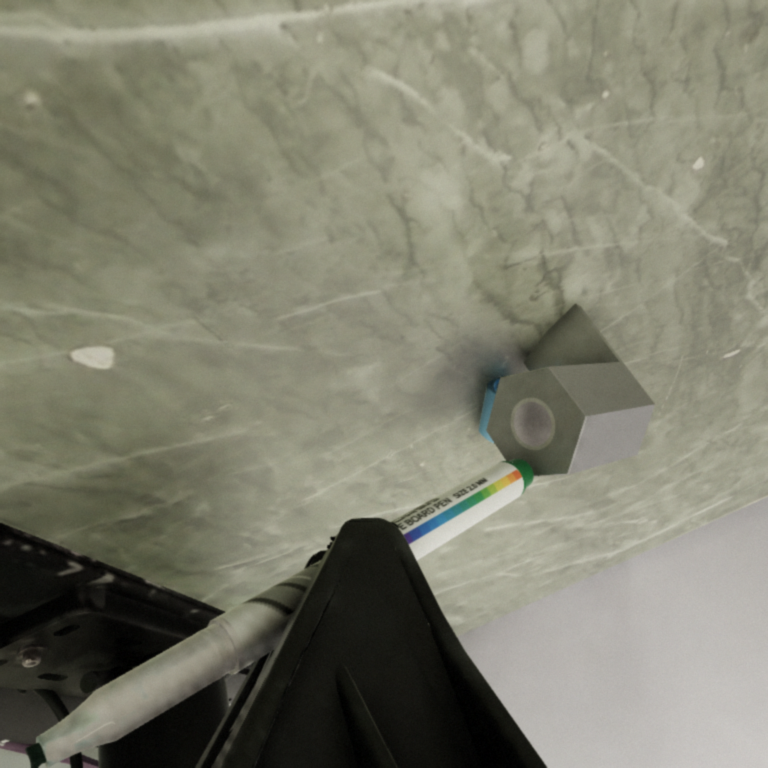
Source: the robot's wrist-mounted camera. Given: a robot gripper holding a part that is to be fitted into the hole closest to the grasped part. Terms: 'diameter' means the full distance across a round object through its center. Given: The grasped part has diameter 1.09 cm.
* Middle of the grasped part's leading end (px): (520, 472)
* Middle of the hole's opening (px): (532, 424)
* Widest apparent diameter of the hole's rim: 45 px
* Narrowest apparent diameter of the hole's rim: 37 px
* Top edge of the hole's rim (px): (526, 402)
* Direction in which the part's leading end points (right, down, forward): [0.68, -0.20, 0.70]
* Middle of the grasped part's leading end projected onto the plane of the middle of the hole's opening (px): (524, 471)
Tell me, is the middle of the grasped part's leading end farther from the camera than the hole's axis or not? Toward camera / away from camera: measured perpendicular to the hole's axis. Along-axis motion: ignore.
Yes
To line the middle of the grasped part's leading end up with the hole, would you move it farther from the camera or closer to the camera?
Closer
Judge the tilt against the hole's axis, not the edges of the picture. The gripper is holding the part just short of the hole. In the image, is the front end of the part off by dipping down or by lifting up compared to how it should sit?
up
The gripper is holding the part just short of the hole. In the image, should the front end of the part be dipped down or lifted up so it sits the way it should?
down
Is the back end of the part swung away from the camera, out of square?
No
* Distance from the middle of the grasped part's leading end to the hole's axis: 14.5 mm
